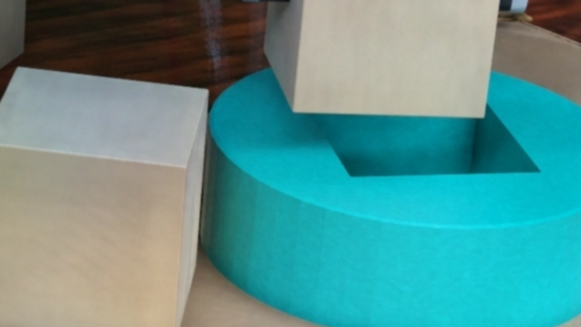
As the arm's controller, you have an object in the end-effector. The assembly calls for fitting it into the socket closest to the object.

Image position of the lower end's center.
(370, 84)
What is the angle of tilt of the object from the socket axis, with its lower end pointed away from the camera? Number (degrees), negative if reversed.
-4
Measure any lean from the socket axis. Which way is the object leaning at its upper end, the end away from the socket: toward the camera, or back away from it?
Back away from it
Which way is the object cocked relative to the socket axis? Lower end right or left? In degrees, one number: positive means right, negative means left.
0
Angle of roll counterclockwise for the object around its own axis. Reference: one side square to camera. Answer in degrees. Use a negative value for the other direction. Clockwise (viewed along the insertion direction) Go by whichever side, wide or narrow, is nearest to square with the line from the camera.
13
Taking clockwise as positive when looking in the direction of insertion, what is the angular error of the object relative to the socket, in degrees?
5°
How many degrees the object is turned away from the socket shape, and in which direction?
5° clockwise
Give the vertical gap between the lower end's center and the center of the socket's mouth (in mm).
15.0 mm
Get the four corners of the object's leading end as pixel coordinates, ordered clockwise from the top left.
(263, 51), (443, 57), (484, 119), (292, 113)
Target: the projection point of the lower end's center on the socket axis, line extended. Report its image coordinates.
(423, 90)
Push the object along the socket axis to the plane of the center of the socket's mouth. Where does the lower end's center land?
(366, 127)
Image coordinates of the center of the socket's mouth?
(418, 134)
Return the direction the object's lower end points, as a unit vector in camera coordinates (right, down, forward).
[-0.10, 0.92, 0.39]
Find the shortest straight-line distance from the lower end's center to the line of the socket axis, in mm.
16.8 mm
